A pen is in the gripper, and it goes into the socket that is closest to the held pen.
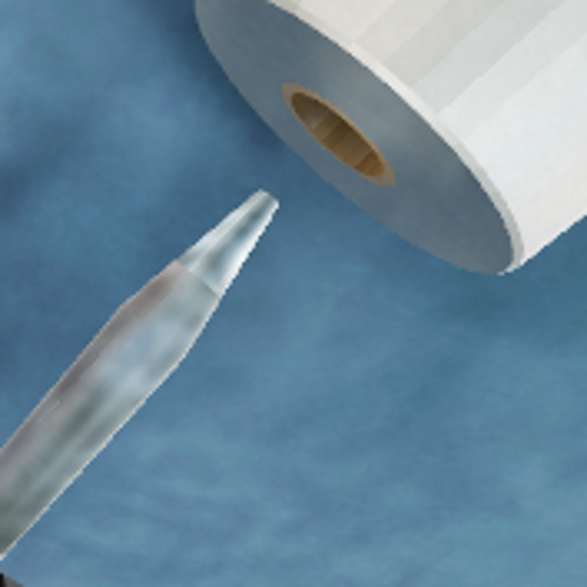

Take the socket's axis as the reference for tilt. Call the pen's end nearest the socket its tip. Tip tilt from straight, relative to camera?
7.5° away from the camera.

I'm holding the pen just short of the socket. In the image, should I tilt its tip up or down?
Down
